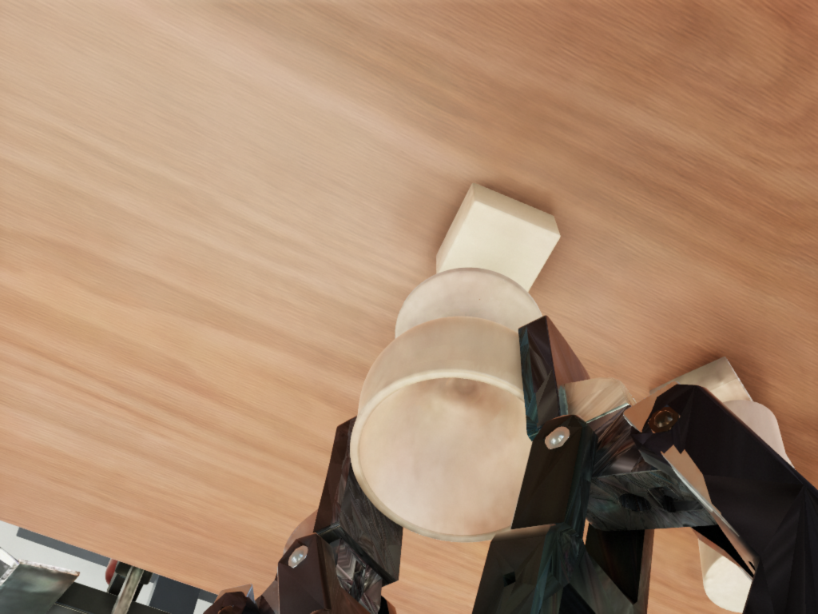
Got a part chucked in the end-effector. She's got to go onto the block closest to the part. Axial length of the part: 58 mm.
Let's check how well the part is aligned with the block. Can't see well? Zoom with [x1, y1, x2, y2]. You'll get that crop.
[260, 130, 710, 580]
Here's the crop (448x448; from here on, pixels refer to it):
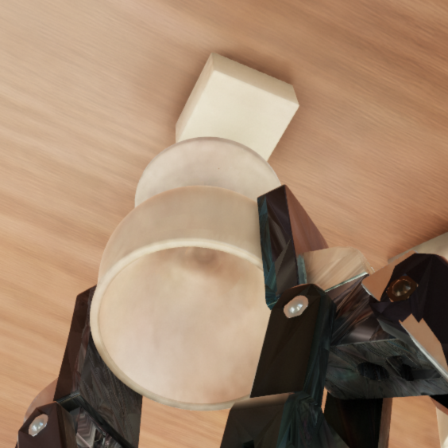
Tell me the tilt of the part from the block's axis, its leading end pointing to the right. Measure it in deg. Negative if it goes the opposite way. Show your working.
Leading end at (209, 202)
50 mm back along its center line: (196, 309)
If it were straight, that would be at (217, 325)
The difference has a component of 18.3 px to the left
At about 4.43 px/mm, that's 18.3 / 4.43 = 4.1 mm
Its tail end leans asin(4.1 / 50) = 5° that way, so its leading end points to the right
=> 5
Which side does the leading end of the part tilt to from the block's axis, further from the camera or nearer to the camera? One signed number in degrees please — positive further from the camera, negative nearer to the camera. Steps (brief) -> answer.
If it were straight, the part would be seen about 34° from end-on
It's seen about 29° from end-on
Its tail end leans 34 - 29 = 5° nearer to the camera, so its leading end points further from the camera
=> 5
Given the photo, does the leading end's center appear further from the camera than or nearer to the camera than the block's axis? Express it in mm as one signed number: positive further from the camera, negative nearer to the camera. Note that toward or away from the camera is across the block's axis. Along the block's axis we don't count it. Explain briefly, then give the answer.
Leading end at (209, 202), block at (236, 126)
Gap along the axis ≈ 30.7 mm
Pushed straight on, it lands at (206, 147)
Its miss has a component of 17.9 px further from the camera
Scale that way ≈ 2.8 px/mm
Offset = 17.9 / 2.8 = 6.4 mm
=> 6.4
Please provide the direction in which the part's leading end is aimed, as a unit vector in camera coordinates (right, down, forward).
[0.13, -0.45, 0.88]
